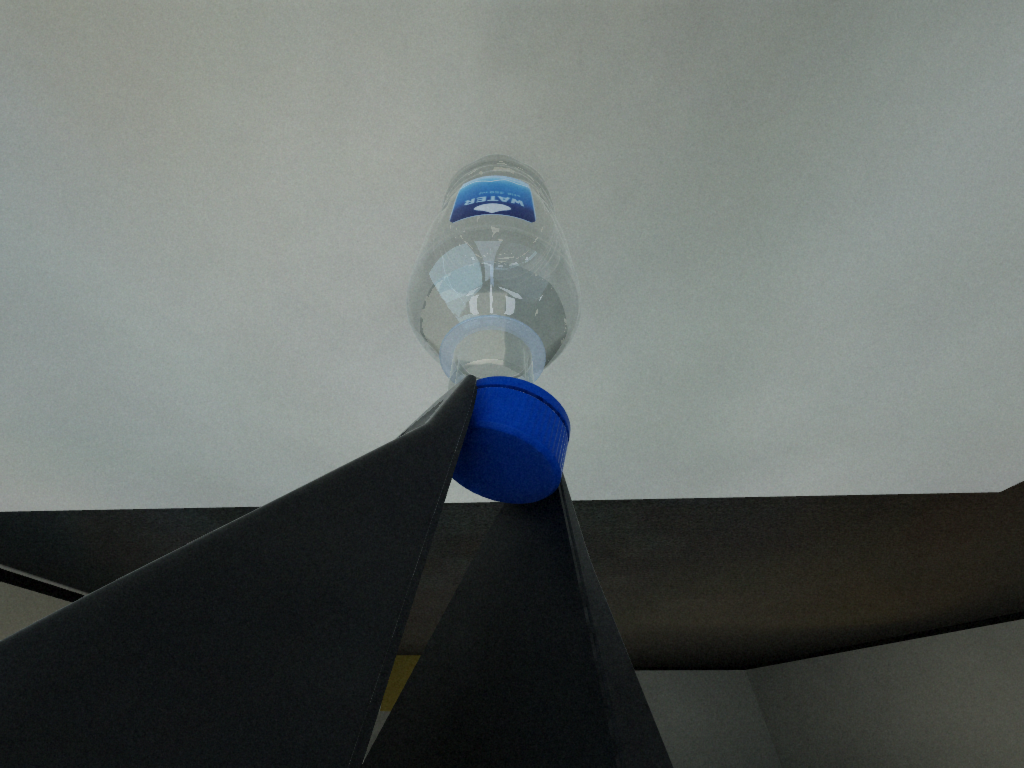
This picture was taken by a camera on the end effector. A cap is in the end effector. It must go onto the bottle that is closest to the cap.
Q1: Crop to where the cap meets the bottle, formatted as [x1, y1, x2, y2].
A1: [380, 340, 620, 580]
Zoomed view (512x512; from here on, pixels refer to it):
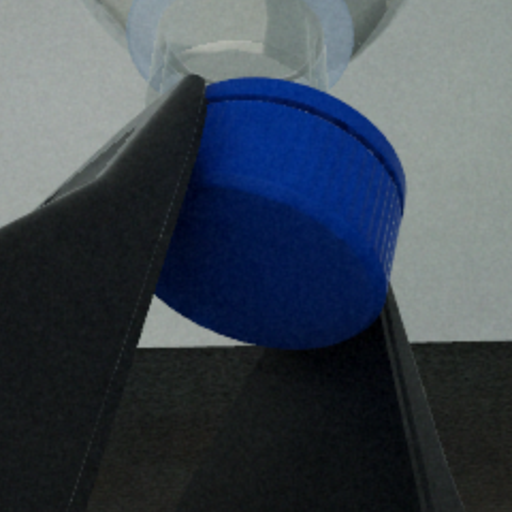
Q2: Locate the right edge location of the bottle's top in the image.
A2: x=330, y=111
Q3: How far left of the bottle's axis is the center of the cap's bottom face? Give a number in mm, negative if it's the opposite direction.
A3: -5.6
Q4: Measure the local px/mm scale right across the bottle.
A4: 7.7
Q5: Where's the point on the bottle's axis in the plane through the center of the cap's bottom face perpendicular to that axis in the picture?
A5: x=235, y=167
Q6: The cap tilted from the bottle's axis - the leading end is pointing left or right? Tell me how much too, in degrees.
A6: Right, 15.2°
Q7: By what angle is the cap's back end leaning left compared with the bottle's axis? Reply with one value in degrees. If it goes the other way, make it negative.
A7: 15.2
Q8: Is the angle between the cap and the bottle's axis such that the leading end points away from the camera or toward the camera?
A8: Away
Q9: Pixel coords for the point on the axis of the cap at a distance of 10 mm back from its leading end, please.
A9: x=259, y=237
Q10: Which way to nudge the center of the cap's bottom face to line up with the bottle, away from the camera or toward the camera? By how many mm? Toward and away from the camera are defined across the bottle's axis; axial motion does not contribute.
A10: Toward, 0.9 mm
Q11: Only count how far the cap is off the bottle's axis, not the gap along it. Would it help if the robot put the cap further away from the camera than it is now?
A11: No
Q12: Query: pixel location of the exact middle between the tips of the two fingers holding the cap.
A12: x=262, y=203
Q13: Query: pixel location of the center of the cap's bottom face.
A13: x=281, y=173
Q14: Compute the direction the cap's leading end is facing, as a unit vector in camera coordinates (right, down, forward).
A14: [0.25, -0.64, 0.73]
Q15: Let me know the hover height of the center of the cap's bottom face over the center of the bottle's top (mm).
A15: 9.6 mm
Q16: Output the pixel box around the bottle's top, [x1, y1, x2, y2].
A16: [146, 39, 330, 168]
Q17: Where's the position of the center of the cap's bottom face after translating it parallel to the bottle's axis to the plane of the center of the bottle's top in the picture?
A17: x=280, y=115
